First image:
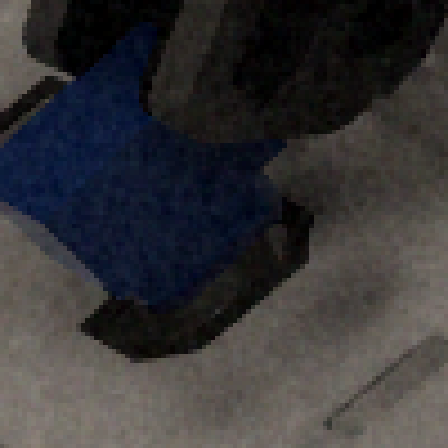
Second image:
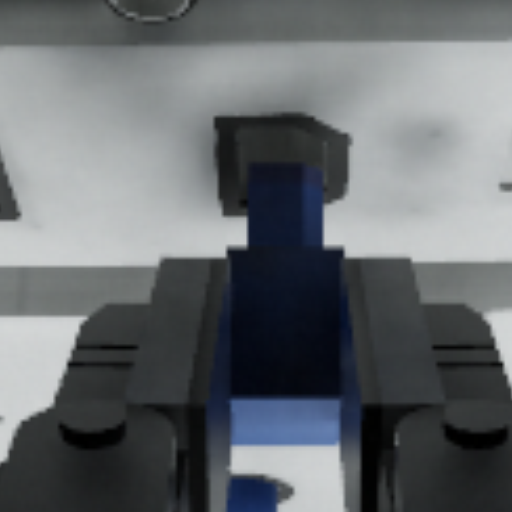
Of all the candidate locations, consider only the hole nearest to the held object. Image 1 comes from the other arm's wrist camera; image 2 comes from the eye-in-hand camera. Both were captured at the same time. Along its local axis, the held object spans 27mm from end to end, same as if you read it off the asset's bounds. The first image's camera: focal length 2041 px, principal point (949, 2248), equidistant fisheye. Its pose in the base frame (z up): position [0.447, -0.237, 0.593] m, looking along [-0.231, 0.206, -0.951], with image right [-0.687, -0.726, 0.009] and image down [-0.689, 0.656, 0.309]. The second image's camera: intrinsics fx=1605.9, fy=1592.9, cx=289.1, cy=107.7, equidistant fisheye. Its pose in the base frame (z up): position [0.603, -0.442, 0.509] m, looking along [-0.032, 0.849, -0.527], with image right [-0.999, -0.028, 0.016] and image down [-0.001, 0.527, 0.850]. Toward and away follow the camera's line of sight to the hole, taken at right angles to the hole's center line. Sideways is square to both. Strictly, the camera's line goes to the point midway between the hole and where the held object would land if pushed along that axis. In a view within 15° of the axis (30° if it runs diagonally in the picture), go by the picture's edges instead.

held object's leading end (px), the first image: (209, 247)
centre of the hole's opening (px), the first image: (206, 277)
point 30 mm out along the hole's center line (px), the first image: (105, 111)
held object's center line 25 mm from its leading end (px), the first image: (98, 126)
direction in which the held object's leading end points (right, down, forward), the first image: [0.08, -0.38, 0.92]
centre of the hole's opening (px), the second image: (282, 168)
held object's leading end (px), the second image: (285, 192)
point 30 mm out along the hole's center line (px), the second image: (286, 416)
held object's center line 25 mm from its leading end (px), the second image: (285, 409)
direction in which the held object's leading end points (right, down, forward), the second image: [0.00, -0.90, 0.43]
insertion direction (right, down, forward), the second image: [-0.02, -0.85, 0.53]
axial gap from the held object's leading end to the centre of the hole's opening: 4.0 mm
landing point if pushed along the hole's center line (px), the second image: (284, 161)
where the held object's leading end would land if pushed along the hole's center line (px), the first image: (221, 268)
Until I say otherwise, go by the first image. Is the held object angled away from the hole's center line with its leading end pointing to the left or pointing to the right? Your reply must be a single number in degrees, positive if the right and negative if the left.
6
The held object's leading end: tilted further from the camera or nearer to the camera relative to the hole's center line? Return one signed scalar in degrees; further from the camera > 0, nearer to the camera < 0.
1
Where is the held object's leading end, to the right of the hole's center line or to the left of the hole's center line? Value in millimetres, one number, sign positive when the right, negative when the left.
1.6
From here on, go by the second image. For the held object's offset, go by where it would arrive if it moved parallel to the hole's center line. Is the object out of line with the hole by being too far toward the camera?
Yes
